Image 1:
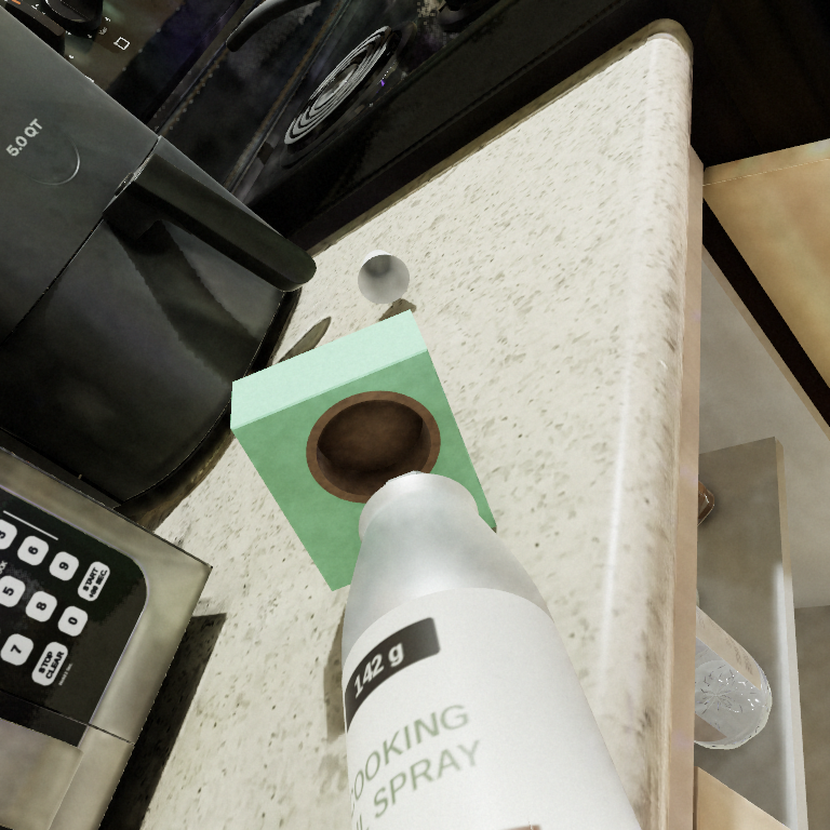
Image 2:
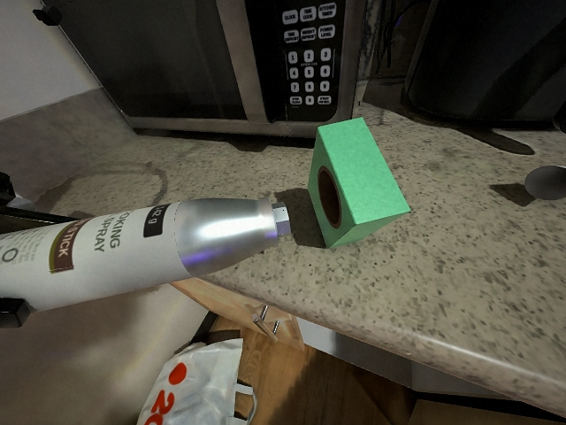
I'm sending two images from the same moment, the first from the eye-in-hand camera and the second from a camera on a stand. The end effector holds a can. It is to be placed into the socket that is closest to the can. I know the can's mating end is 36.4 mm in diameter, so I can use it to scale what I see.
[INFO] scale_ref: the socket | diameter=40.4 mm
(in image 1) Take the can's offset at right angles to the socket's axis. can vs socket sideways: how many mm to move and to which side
7.9 mm, left
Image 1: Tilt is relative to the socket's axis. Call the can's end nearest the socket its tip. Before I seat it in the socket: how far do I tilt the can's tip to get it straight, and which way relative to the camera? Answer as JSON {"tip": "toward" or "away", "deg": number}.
{"tip": "toward", "deg": 3}
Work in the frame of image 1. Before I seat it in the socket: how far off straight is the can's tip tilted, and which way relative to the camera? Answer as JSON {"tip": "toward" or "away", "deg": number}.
{"tip": "away", "deg": 3}
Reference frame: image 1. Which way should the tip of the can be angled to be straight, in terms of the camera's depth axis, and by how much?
Toward the camera, 3°
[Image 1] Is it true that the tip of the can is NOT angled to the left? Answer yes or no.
yes
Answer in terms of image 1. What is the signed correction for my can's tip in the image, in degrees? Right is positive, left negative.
-2°
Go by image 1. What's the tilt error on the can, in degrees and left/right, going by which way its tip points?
2° right
